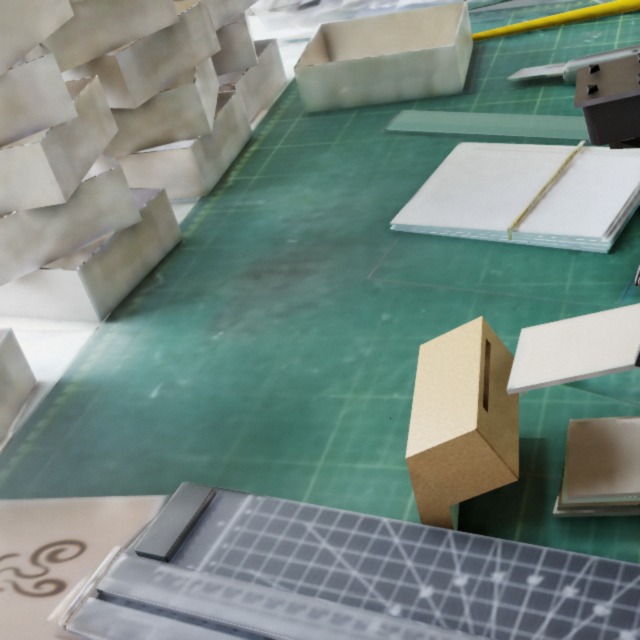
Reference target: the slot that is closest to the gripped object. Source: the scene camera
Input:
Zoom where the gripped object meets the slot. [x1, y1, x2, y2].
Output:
[400, 240, 640, 480]
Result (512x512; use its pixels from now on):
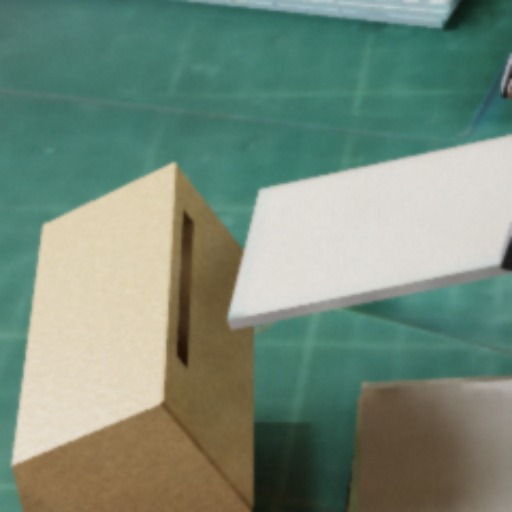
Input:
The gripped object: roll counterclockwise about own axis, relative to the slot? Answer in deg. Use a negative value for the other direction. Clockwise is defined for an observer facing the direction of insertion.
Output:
-6
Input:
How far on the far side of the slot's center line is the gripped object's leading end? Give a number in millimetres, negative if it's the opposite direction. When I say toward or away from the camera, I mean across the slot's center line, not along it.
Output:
5
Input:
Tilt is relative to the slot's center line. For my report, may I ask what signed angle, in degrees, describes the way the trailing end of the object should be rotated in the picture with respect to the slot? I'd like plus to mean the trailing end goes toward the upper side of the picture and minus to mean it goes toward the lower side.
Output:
+12°
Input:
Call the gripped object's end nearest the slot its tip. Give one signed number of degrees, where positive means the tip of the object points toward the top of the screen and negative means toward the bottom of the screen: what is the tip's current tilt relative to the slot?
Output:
12
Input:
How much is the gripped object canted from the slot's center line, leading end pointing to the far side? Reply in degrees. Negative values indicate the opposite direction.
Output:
-2
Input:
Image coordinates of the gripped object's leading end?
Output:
(242, 257)
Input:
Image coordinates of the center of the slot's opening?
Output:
(185, 285)
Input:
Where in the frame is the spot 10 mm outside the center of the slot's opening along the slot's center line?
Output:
(230, 265)
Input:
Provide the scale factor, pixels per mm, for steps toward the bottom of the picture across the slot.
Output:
5.2
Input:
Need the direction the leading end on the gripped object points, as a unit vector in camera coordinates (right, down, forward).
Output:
[-0.86, 0.22, 0.46]
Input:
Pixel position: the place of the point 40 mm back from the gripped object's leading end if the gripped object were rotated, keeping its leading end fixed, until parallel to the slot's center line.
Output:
(431, 173)
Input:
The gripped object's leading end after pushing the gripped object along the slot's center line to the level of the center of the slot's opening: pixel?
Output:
(193, 279)
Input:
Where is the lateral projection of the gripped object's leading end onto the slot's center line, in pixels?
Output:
(235, 263)
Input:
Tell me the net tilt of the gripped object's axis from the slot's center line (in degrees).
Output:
12°
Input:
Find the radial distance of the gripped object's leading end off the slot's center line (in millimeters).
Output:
5 mm
